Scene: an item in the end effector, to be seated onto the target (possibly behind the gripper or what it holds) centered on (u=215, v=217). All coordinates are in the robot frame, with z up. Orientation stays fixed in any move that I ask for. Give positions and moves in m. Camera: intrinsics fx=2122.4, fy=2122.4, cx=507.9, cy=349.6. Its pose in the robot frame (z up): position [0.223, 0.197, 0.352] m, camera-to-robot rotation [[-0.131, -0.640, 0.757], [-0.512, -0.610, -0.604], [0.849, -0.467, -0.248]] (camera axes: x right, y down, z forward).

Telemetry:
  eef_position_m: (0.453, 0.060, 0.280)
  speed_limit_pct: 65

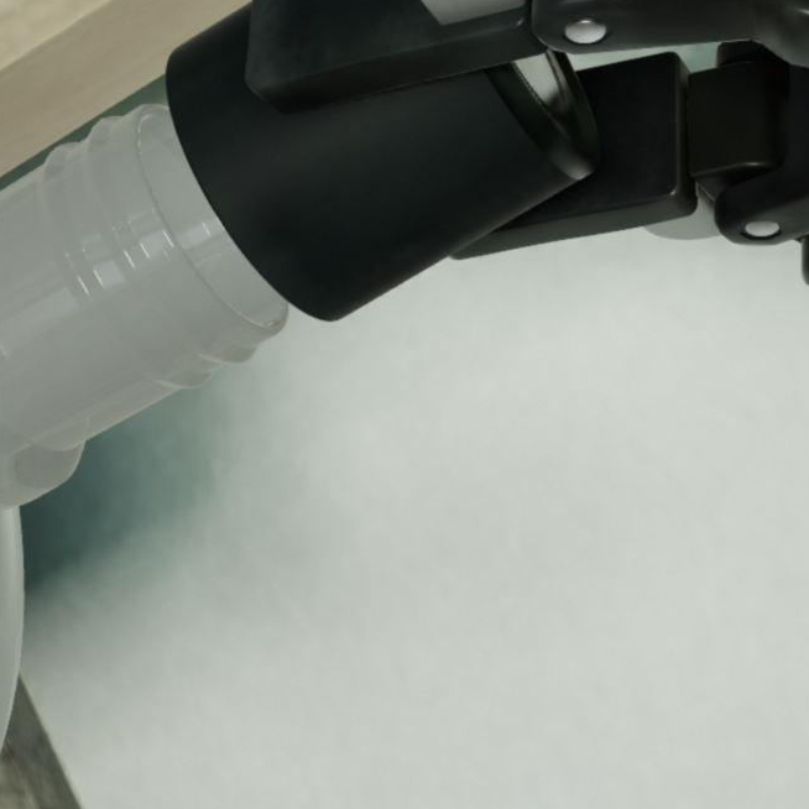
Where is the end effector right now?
(0.453, 0.060, 0.280)
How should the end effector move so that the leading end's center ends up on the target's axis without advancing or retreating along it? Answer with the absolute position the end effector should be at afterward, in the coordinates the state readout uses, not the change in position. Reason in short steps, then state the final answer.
Now at (0.453, 0.060, 0.280)
Move by (-0.003, 0.001, 0.000)
x: 0.453 - 0.003 = 0.450
y: 0.060 + 0.001 = 0.061
z: 0.280 + 0.000 = 0.280
Answer: (0.450, 0.061, 0.280)
